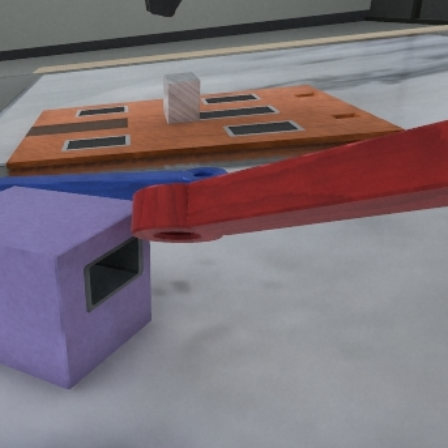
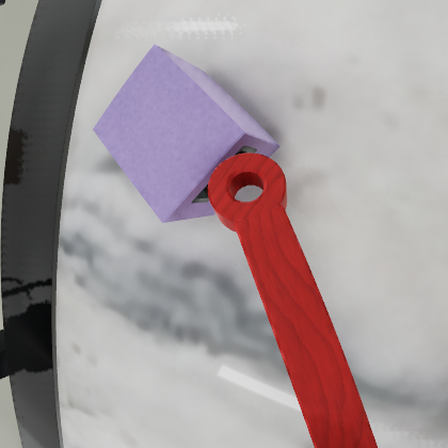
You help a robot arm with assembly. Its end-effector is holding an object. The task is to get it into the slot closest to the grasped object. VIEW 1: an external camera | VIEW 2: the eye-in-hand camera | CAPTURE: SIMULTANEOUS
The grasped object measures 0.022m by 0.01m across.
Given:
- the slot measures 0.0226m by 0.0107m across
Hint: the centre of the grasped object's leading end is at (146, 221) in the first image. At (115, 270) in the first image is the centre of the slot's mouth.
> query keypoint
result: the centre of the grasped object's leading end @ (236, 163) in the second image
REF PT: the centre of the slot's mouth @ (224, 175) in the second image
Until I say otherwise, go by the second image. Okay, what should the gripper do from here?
Swing the object's tail end 16° right and 15° away from the camera, pivoting on its leading end. Turn it 27° counterclockwise, as seen from its tail end. Shift the object 5 mm left and 13 mm away from the camera. Then guide it straight in.
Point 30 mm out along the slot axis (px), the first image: (226, 294)
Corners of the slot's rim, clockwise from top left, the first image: (89, 267), (138, 236), (139, 272), (92, 306)
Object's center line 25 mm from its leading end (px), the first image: (225, 206)
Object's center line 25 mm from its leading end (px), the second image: (265, 235)
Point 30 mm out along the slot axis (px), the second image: (282, 242)
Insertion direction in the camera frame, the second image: [-0.63, -0.76, 0.19]
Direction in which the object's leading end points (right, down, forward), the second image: [-0.31, -0.87, 0.38]
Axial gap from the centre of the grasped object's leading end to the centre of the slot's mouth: 4 mm
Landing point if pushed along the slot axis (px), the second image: (227, 154)
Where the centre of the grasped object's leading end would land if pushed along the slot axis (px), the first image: (132, 219)
